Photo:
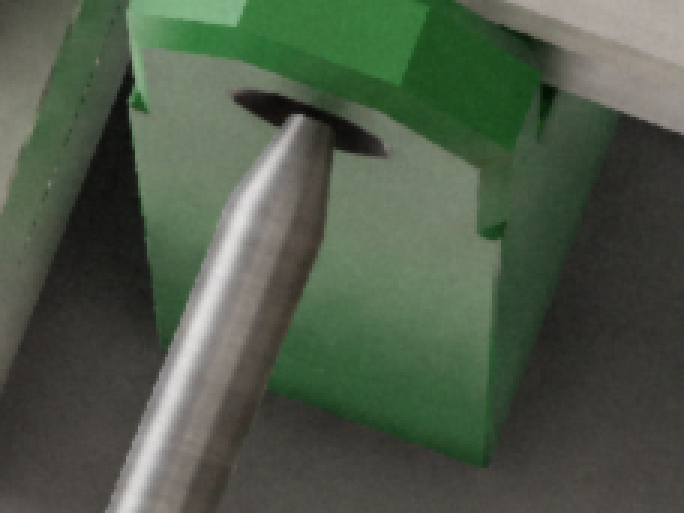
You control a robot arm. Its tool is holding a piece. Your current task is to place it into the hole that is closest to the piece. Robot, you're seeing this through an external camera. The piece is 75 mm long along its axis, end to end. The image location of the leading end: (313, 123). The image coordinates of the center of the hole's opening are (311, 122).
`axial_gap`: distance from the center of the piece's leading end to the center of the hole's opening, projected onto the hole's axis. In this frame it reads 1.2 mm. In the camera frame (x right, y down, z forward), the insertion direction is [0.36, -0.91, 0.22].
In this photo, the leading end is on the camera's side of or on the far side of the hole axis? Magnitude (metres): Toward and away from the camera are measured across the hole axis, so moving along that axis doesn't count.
camera's side, 0.0064 m
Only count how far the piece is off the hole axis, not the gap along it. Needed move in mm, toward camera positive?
-6.4 mm
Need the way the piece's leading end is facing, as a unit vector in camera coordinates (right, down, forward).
[0.36, -0.91, 0.20]
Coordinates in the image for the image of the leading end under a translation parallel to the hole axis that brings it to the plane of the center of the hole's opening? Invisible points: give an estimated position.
(320, 104)
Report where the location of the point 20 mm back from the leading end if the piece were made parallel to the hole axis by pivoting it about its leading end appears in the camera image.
(188, 441)
